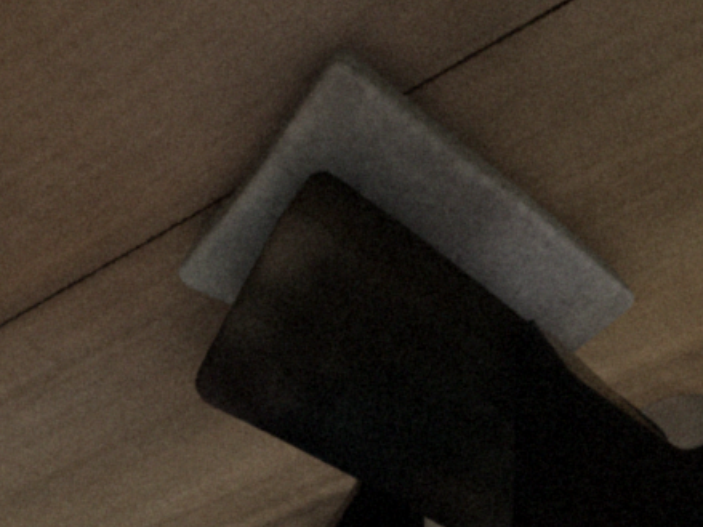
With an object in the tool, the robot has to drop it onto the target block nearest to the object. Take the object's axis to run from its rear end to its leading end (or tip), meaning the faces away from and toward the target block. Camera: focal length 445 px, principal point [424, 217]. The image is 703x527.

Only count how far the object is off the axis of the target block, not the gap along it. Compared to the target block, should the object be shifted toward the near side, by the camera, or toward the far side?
Toward the near side, 19 mm.
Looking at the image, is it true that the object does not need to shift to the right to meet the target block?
Yes
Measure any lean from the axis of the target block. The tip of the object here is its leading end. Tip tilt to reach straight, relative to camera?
9.7° toward the camera.
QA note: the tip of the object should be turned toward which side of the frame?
Left
